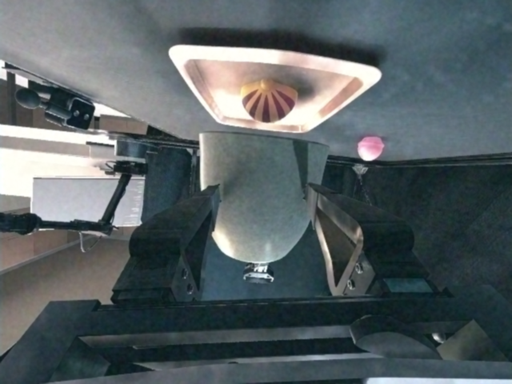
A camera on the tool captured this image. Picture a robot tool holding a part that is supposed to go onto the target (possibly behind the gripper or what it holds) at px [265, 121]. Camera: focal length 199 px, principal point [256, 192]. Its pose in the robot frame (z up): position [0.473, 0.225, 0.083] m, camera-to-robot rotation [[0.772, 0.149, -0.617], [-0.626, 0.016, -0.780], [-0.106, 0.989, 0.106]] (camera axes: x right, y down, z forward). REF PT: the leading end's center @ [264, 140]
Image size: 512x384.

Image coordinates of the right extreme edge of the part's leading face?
[326, 146]
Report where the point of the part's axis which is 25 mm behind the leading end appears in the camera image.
[261, 165]
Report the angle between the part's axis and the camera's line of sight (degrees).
86
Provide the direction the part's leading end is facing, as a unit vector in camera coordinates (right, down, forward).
[0.10, -0.98, -0.18]
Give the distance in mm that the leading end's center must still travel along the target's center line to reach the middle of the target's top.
21 mm
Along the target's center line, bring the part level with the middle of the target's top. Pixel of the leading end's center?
[266, 119]
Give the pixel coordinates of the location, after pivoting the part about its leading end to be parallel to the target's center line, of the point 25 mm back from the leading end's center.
[261, 165]
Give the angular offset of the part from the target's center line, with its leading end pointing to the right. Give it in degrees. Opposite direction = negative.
0
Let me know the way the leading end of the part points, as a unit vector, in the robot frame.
[0.04, 0.06, -1.00]
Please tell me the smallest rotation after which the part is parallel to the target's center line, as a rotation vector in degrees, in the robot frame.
[-4, 2, 0]
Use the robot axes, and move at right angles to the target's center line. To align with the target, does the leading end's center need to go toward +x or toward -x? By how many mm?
6 mm -x
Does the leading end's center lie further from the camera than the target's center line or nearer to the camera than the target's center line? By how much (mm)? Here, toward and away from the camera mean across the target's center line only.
Hard to tell from this view: somewhere between 18 mm nearer and 0 mm. I'd look again from closer, or from another side.
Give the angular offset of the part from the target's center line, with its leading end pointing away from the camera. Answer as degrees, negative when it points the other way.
-4
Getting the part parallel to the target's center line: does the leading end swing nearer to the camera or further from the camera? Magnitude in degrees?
4° further
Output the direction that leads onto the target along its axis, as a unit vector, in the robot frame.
[0.00, 0.00, -1.00]
